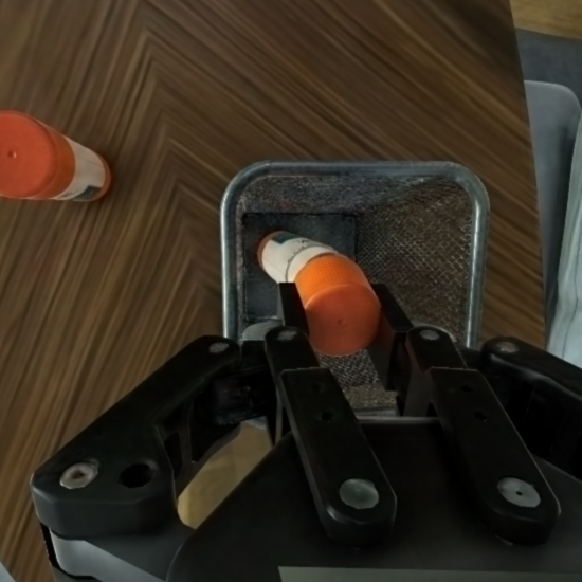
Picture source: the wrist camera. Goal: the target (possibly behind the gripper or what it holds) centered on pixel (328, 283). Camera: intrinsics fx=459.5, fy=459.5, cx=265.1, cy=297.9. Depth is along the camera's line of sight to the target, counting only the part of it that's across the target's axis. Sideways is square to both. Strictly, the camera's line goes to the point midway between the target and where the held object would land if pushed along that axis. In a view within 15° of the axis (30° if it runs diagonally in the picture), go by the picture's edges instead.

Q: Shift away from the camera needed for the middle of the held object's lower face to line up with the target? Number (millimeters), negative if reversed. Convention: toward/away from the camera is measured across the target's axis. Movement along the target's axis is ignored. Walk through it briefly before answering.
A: Leading end at (328,290), target at (328,283)
Gap along the axis ≈ 5.4 mm
Pushed straight on, it lands at (324,287)
Its miss has a component of 1.2 px nearer to the camera
Scale that way ≈ 2.49 px/mm
Offset = 1.2 / 2.49 = 0.5 mm
Answer: 0.5
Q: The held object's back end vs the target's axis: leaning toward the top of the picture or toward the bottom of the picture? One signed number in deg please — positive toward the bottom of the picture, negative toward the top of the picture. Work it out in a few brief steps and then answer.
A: Leading end at (328,290)
20 mm back along its center line: (339,315)
If it were straight, that would be at (346,301)
The difference has a component of 16.5 px toward the bottom of the picture
At about 3.04 px/mm, that's 16.5 / 3.04 = 5.4 mm
Its back end leans asin(5.4 / 20) = 16° that way, so its leading end points toward the top of the picture
Answer: 16
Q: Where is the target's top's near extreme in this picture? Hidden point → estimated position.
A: (302,267)
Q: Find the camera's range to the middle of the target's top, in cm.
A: 17.7 cm
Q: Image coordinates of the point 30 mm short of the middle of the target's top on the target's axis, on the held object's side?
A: (356,298)
